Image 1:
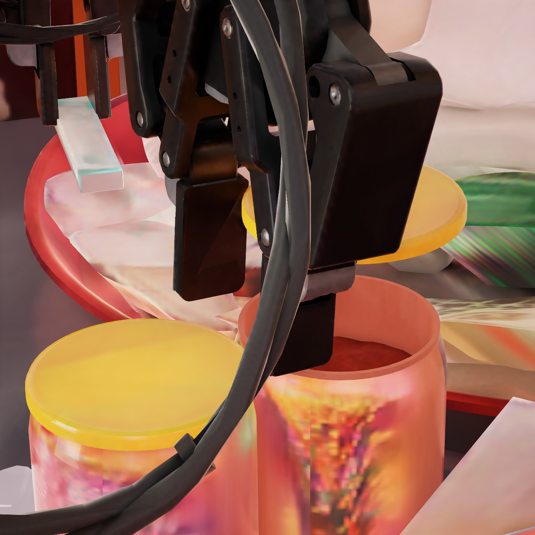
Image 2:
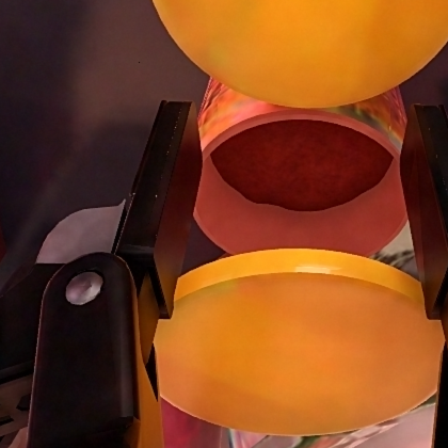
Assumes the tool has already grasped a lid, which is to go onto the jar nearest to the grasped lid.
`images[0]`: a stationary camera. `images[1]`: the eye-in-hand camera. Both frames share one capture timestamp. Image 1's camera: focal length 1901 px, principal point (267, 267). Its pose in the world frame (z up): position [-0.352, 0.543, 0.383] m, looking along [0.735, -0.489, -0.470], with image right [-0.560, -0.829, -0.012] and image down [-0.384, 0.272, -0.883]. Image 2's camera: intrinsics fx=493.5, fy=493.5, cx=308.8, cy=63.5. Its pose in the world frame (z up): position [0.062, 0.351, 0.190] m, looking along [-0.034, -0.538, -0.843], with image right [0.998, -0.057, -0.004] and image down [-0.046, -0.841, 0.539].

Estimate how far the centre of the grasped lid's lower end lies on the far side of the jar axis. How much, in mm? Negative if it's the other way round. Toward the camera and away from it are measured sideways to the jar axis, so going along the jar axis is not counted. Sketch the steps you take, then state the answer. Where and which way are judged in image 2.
Image 2: leading end at (296, 346), jar at (301, 202)
Image 1: leading end at (354, 212), jar at (338, 321)
Let g be the gap along the axis, d the offset away from image 2's camera, and s the offset to the right in image 2
s ≈ -0.2 mm
In image 2 it looks 30.0 mm out along the axis: 0.75 g + 0.67 d = 30.0
In image 1 it looks 4.3 mm across the axis (right is positive): 0.85 d - 0.52 s = 4.3
Solving: g = 35.6 mm, d = 4.9 mm
Answer: 4.9
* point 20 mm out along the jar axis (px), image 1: (339, 263)
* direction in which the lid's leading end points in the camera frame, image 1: [0.02, 0.89, 0.46]
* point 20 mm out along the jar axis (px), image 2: (299, 267)
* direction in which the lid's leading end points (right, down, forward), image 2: [-0.01, -0.54, 0.84]
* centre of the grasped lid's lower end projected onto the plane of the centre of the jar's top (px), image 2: (300, 214)
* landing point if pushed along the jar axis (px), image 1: (353, 318)
